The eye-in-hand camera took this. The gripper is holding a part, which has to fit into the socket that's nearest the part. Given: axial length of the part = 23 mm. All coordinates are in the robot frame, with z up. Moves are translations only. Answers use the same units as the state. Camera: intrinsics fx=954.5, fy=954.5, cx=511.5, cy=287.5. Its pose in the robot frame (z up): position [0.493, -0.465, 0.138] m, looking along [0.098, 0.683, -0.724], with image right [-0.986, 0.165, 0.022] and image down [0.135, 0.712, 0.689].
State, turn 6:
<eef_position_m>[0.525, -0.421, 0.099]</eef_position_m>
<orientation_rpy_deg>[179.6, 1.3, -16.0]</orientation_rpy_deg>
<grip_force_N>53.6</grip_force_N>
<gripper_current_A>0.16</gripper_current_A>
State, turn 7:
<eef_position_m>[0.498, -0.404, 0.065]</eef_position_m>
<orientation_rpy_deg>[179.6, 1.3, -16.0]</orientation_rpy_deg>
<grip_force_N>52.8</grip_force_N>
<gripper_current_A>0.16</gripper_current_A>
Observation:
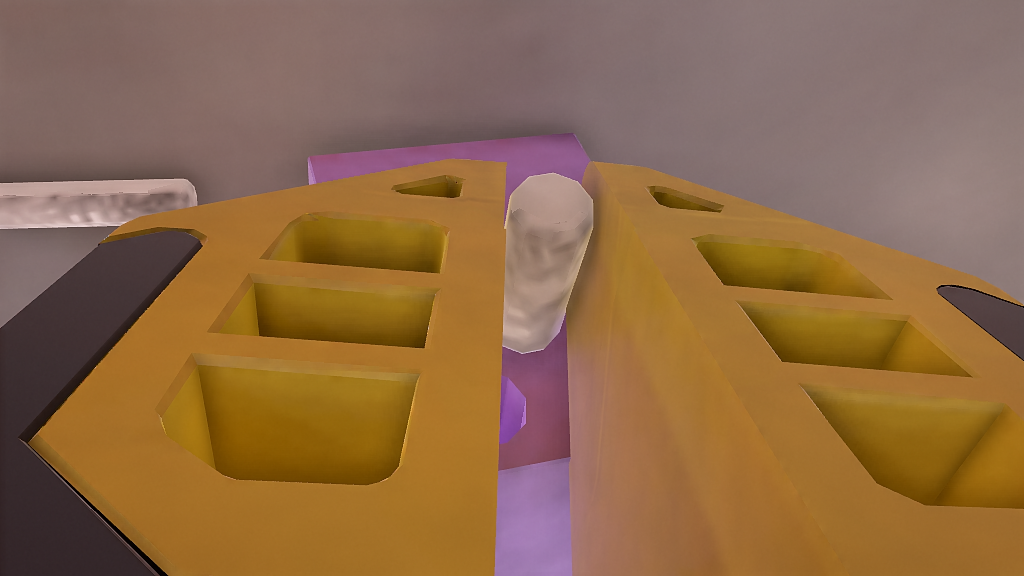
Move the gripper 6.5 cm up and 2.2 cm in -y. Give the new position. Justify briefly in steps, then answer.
Now at [0.498, -0.404, 0.065]
Move by [0.000, -0.022, 0.065]
x: 0.498 + 0.000 = 0.498
y: -0.404 - 0.022 = -0.426
z: 0.065 + 0.065 = 0.130
Answer: [0.498, -0.426, 0.130]

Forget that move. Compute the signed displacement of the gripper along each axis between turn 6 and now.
[-0.027, 0.017, -0.034]

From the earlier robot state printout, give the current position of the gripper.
[0.498, -0.404, 0.065]

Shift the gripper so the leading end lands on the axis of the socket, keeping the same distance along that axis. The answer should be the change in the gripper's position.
[0.003, -0.001, -0.003]
